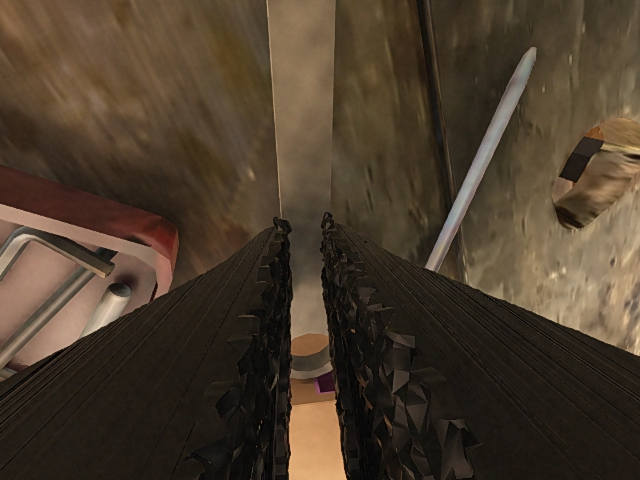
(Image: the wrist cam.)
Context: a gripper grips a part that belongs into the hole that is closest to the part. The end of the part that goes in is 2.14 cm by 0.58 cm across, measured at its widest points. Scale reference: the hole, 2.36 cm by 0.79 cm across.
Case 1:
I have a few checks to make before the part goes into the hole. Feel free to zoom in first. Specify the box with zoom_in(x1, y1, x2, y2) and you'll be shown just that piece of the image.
zoom_in(140, 140, 480, 480)
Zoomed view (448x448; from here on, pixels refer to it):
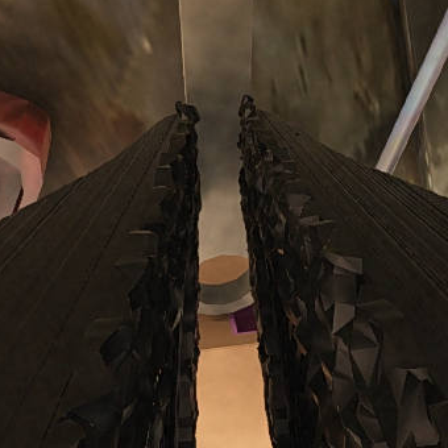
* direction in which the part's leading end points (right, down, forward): [-0.01, 0.85, 0.52]
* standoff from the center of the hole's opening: 3 mm
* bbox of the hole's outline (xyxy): [231, 295, 337, 333]
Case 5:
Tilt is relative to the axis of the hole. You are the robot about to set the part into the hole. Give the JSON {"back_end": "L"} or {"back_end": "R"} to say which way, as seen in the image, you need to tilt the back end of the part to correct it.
{"back_end": "R"}
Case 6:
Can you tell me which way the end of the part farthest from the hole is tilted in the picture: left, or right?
Left
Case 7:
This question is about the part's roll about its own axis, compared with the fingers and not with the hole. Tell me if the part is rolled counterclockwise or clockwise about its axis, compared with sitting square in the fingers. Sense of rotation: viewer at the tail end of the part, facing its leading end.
counterclockwise
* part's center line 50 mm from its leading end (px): (218, 112)
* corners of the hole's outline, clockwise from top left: (231, 305), (325, 295), (337, 321), (237, 333)
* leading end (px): (221, 303)
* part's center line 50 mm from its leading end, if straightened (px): (234, 103)
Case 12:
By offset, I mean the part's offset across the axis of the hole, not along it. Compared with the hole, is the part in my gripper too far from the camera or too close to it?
It's too close to the camera.
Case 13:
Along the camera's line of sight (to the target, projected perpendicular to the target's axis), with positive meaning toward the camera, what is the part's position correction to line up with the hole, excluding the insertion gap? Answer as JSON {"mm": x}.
{"mm": -2}
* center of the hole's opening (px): (283, 313)
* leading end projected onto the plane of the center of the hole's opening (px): (220, 311)
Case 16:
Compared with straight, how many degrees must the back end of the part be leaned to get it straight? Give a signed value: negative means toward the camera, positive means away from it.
+5°
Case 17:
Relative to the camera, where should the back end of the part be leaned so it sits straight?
Away from the camera
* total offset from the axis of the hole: 15 mm
